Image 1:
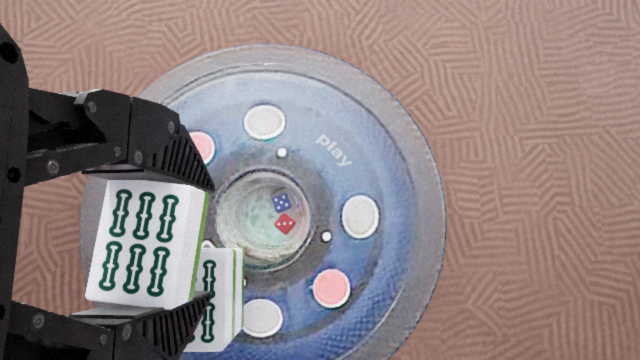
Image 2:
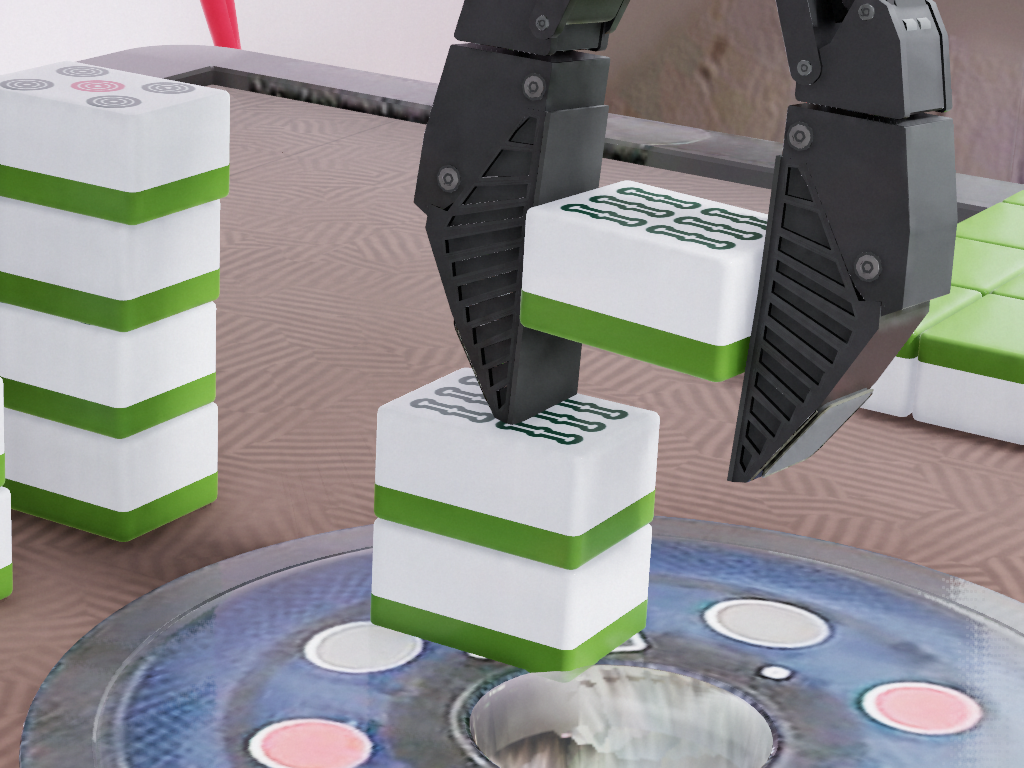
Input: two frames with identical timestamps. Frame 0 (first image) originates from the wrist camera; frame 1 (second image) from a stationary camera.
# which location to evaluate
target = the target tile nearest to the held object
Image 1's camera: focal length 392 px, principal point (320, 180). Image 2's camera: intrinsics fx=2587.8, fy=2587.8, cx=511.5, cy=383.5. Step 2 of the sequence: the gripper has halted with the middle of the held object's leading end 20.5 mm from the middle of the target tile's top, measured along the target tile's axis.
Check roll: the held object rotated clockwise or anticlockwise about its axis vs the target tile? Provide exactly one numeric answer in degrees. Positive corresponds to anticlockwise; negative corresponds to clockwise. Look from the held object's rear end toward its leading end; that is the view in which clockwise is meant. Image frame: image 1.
-7.0
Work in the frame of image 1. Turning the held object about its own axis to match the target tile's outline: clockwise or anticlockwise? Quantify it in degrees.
Anticlockwise, 7.0°
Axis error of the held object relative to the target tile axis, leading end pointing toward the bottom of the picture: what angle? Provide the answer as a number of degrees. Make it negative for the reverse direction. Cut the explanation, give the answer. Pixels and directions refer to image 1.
+0.6
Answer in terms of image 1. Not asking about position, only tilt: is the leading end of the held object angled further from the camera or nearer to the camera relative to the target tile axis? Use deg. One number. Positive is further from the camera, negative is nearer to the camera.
+0.5
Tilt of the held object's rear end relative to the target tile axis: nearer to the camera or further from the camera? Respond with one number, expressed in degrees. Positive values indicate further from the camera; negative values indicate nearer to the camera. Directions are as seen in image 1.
-0.5
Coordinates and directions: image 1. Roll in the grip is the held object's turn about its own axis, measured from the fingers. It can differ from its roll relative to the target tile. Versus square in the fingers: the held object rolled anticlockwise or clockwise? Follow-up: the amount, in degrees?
Clockwise, 6.8°
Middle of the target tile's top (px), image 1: (189, 300)
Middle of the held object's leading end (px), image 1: (164, 241)
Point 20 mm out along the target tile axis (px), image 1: (174, 308)
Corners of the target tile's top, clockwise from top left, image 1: (156, 250), (226, 250), (223, 352), (151, 353)
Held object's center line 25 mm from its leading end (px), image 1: (139, 241)
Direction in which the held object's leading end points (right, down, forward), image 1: [0.00, 0.15, 0.99]
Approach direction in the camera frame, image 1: [0.01, 0.14, 0.99]
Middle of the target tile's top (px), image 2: (519, 408)
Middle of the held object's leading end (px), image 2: (665, 336)
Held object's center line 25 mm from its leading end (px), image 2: (674, 217)
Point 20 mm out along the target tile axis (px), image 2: (524, 317)
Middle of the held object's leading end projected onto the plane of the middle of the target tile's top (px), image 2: (658, 431)
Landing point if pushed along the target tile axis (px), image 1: (180, 240)
